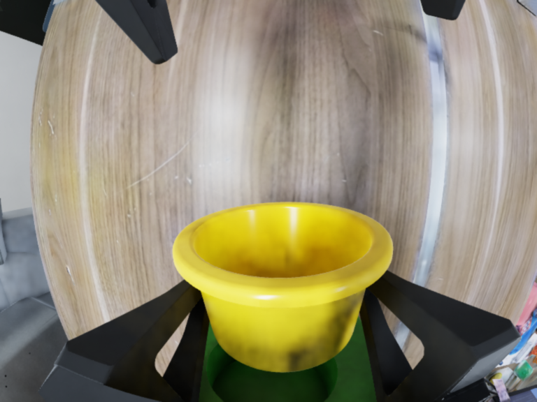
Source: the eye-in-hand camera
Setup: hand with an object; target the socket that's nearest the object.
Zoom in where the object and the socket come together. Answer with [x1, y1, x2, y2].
[100, 92, 410, 402]
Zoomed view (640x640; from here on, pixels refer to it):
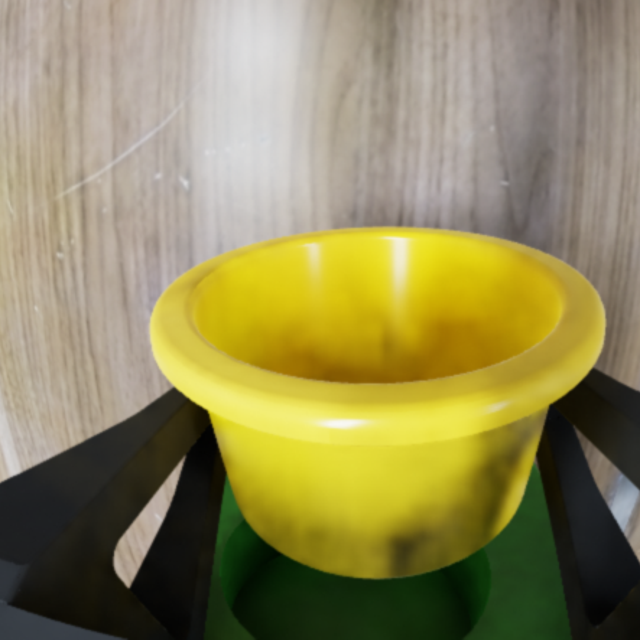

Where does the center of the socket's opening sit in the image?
(356, 563)

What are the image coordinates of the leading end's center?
(379, 469)

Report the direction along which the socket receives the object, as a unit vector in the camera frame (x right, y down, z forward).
[-0.05, 0.98, 0.18]

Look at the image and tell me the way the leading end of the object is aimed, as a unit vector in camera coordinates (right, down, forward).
[0.04, 0.97, 0.25]

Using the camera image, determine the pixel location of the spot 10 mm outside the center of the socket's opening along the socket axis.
(359, 539)

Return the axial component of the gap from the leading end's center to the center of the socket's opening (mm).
35.4

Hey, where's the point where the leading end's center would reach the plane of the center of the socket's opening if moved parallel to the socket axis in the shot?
(368, 565)

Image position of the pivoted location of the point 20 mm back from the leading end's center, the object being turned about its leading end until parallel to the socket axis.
(386, 397)

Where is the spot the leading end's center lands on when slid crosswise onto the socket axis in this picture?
(365, 467)

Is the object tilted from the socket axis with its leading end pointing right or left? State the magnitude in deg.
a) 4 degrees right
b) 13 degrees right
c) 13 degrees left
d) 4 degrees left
a

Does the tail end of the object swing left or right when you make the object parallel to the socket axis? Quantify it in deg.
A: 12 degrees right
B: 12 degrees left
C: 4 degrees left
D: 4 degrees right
D

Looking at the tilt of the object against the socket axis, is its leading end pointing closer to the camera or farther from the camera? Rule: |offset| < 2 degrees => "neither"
farther

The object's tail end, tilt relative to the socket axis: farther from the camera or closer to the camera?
closer
